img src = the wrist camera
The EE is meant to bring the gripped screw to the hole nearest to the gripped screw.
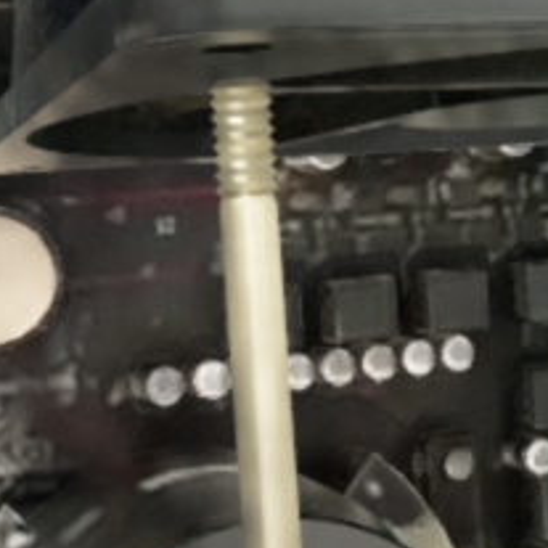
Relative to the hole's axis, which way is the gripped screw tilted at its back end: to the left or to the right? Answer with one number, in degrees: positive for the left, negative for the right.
0
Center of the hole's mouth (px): (237, 47)
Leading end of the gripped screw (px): (239, 79)
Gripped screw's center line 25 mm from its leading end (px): (271, 524)
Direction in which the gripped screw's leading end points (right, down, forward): [-0.07, -1.00, -0.04]
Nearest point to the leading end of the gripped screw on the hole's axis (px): (240, 81)
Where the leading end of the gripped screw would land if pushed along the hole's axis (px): (236, 44)
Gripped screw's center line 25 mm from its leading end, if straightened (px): (272, 529)
